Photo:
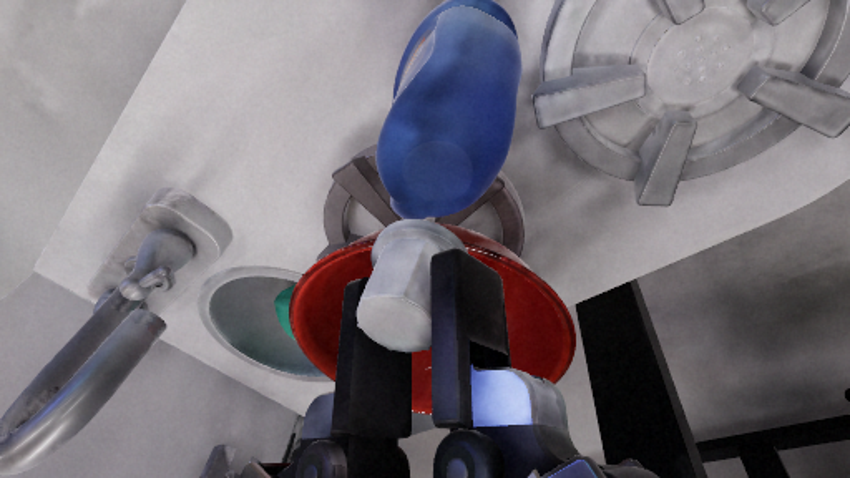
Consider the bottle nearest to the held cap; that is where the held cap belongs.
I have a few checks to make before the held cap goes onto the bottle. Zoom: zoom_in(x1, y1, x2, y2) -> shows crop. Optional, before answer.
zoom_in(250, 40, 550, 340)
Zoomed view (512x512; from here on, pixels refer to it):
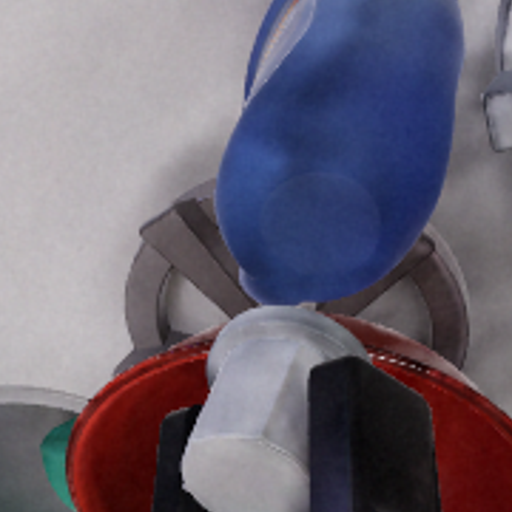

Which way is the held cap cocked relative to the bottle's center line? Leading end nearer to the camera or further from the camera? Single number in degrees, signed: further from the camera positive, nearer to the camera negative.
+1

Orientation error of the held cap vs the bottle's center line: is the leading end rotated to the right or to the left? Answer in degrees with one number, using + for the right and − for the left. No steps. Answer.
+8

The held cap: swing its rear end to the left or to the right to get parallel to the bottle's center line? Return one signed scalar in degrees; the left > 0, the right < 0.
-8

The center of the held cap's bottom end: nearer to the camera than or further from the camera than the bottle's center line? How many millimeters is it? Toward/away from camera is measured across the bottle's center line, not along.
5.1 mm further

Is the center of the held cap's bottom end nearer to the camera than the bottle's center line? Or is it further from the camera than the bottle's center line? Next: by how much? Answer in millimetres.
5.1 mm further
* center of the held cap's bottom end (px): [294, 372]
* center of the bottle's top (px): [318, 229]
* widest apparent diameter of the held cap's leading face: 168 px
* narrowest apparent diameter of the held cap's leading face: 122 px
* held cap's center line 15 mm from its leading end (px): [267, 440]
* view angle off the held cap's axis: 43°
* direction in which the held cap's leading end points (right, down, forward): [0.25, -0.60, 0.76]
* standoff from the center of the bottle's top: 33.5 mm
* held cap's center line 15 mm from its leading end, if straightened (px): [280, 444]
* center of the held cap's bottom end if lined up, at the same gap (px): [296, 347]
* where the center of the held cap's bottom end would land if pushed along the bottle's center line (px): [316, 252]
